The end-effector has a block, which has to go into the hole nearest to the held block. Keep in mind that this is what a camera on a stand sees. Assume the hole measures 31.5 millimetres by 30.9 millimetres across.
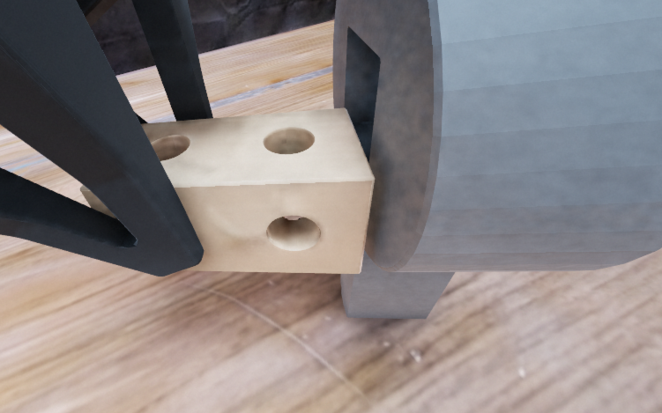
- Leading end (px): (353,186)
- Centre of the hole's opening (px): (356,101)
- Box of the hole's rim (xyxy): [343, 25, 380, 186]
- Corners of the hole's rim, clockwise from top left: (347,25), (380,58), (366,186), (343,125)
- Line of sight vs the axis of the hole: 78 deg

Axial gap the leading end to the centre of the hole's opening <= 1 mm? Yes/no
No
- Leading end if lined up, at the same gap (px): (344,102)
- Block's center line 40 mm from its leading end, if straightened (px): (201,194)
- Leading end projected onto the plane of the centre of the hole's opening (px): (366,186)

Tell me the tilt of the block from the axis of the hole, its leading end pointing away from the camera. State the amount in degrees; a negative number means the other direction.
0

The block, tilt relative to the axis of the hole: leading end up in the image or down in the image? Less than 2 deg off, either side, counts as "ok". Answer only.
ok

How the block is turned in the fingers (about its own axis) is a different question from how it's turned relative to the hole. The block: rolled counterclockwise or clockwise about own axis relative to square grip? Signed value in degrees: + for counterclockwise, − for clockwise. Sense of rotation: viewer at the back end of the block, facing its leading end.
-1

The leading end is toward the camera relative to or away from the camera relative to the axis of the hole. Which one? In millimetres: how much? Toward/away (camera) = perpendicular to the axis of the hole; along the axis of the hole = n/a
Toward, 4.0 mm

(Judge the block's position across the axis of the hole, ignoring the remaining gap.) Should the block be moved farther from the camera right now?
Yes
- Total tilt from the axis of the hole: 1 deg
